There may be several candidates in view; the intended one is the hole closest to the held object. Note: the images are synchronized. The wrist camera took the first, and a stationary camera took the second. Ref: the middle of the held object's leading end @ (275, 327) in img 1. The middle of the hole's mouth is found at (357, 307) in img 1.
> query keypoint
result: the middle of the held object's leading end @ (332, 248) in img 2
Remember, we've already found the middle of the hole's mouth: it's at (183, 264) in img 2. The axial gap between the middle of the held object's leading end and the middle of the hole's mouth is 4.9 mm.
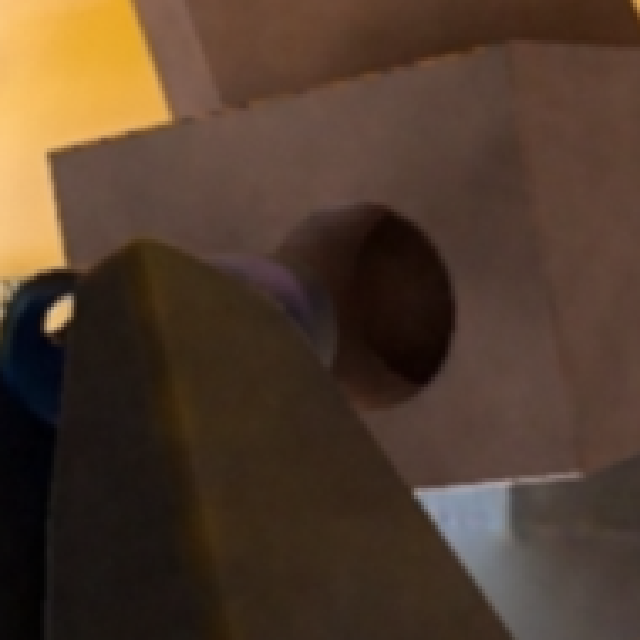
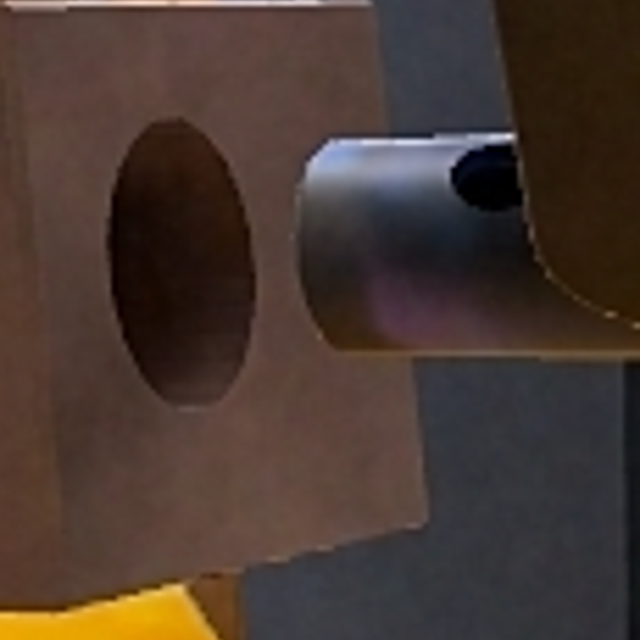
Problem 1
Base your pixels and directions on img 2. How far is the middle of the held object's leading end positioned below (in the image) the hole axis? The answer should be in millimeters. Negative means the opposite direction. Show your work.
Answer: Leading end at (332, 248), hole at (183, 264)
Gap along the axis ≈ 4.9 mm
Pushed straight in, it lands at (213, 252)
Its miss has a component of 10.2 px toward the top of the picture
Scale that way ≈ 24.77 px/mm
Offset = 10.2 / 24.77 = 0.4 mm
Final answer: -0.4
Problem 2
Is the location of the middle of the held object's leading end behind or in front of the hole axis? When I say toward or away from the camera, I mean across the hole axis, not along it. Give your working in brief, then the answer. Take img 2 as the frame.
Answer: Img 2: leading end at (332, 248), hole at (183, 264)
Img 1: leading end at (275, 327), hole at (357, 307)
Let g be the gap along the axis, d the offset away from img 2's camera, and s the offset downward in img 2
s ≈ -0.4 mm
In img 2 it looks 5.5 mm out along the axis: 0.89 g + 0.46 d = 5.5
In img 1 it looks 4.5 mm out along the axis: 0.46 g + 0.88 d - 0.05 s = 4.5
Solving: g = 4.9 mm, d = 2.5 mm
Final answer: behind
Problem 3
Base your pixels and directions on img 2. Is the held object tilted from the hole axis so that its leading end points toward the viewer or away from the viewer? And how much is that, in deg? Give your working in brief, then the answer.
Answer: Leading end at (332, 248)
10 mm back along its center line: (605, 244)
If it were straight, that would be at (597, 238)
The difference has a component of 9.3 px away from the viewer
At about 11.14 px/mm, that's 9.3 / 11.14 = 0.8 mm
Its back end leans asin(0.8 / 10) = 5° that way, so its leading end points toward the viewer
Final answer: 5° toward
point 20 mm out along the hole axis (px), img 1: (164, 343)
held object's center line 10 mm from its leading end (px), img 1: (164, 343)
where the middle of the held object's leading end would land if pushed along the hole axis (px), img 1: (318, 319)
